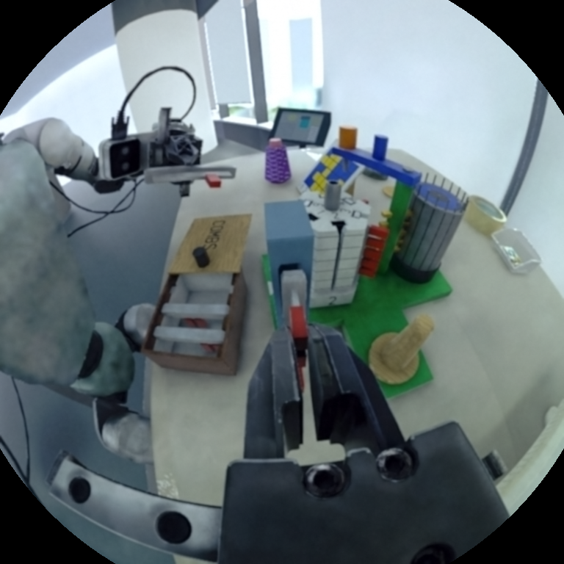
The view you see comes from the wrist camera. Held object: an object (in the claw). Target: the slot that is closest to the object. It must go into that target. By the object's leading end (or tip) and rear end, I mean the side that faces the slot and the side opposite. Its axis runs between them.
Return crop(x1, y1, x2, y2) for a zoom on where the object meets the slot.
crop(200, 210, 380, 390)
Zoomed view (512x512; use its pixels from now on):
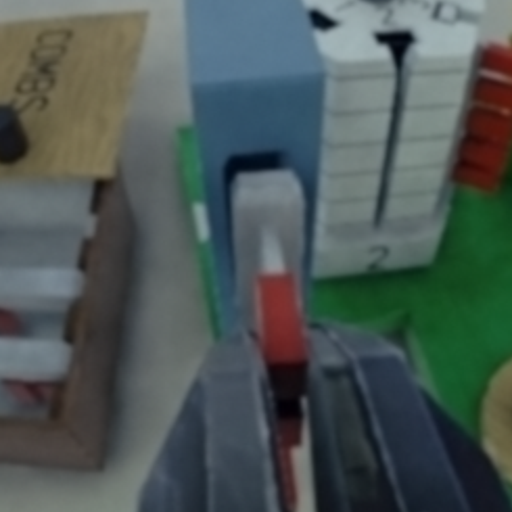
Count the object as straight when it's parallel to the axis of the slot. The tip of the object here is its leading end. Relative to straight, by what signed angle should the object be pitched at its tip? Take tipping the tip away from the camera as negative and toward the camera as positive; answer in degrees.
+14°
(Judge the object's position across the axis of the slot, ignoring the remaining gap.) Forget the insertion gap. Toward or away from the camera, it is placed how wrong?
Too far away from the camera
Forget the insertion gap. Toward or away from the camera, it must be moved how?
Toward the camera
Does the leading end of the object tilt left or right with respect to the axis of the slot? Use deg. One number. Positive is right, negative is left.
0
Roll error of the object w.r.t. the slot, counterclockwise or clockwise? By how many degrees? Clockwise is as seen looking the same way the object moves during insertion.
Clockwise, 1°
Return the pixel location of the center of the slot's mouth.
(262, 284)
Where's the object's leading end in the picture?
(266, 330)
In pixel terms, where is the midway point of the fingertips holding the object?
(278, 352)
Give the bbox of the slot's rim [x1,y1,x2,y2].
[221, 149, 295, 368]
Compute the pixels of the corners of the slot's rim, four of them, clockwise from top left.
(221, 156), (295, 149), (287, 363), (241, 368)
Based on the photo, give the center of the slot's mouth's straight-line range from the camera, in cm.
14.2 cm
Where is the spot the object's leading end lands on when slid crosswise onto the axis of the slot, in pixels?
(268, 326)
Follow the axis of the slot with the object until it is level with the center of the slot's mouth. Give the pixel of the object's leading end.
(260, 288)
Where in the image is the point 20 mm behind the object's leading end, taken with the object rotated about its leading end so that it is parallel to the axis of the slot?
(278, 416)
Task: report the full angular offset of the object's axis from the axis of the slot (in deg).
14°
